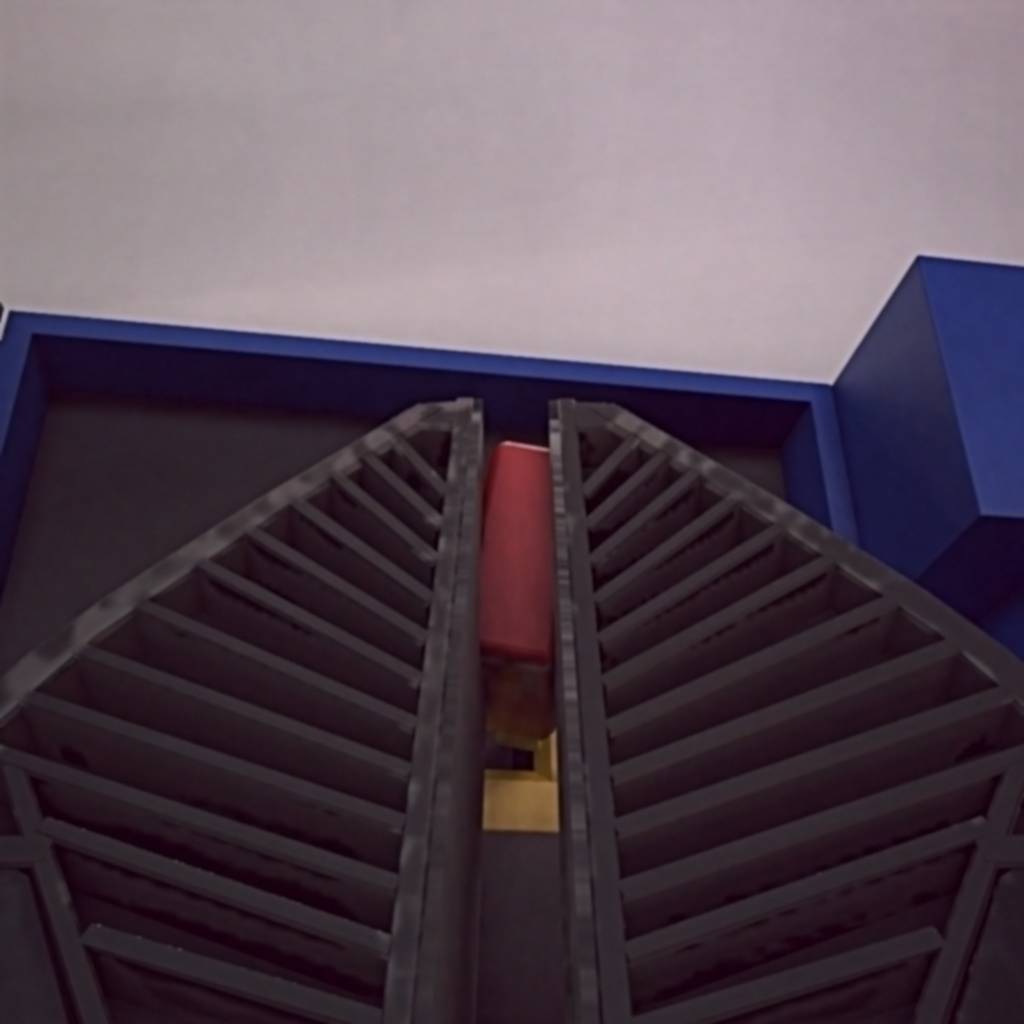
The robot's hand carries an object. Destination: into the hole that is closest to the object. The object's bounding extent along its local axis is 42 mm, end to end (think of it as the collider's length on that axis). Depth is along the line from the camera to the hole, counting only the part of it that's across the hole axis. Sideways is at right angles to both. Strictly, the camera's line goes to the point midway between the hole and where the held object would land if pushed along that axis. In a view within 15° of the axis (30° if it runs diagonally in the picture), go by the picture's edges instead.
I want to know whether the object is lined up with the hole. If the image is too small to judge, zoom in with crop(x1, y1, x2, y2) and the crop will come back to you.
crop(320, 390, 740, 810)
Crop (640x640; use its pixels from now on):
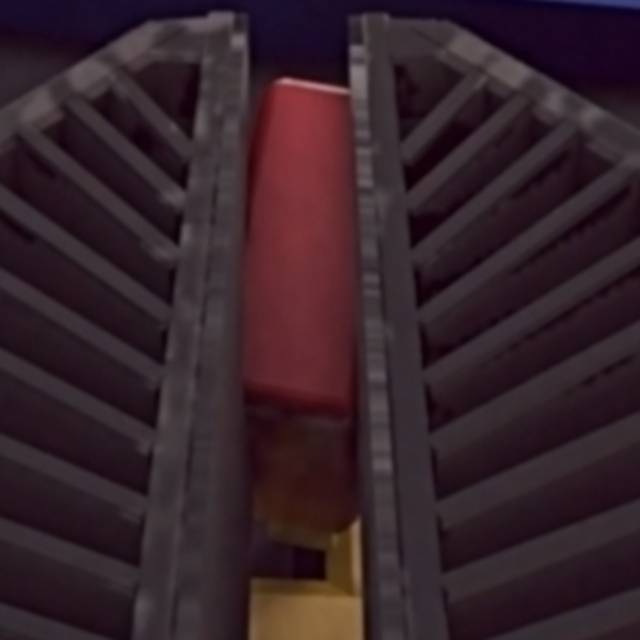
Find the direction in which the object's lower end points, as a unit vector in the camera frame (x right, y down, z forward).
[0.02, 0.39, 0.92]
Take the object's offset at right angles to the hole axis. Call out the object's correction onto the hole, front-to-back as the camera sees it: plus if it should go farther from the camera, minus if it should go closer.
-1.0 mm
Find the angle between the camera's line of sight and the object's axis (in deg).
14°
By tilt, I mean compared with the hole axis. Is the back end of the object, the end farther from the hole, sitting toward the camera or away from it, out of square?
Toward the camera
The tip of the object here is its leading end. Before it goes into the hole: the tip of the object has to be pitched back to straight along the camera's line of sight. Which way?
Toward the lens
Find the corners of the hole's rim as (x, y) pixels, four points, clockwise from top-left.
(231, 378), (340, 384), (344, 588), (229, 584)
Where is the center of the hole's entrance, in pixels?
(286, 481)
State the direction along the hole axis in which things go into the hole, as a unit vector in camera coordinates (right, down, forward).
[-0.15, 0.50, 0.85]
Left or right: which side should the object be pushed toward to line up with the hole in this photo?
left
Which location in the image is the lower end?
(317, 462)
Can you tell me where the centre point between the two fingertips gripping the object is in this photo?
(304, 237)
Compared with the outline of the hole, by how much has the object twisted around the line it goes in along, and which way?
Clockwise, 11°.
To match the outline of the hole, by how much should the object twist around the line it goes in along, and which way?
Anticlockwise, 11°.
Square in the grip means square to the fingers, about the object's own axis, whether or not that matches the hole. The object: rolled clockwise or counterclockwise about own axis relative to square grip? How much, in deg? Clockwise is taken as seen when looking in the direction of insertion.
Clockwise, 11°
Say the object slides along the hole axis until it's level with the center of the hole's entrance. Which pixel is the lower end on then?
(311, 477)
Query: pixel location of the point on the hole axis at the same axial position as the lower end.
(292, 466)
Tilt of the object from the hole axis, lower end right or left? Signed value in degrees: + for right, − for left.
6
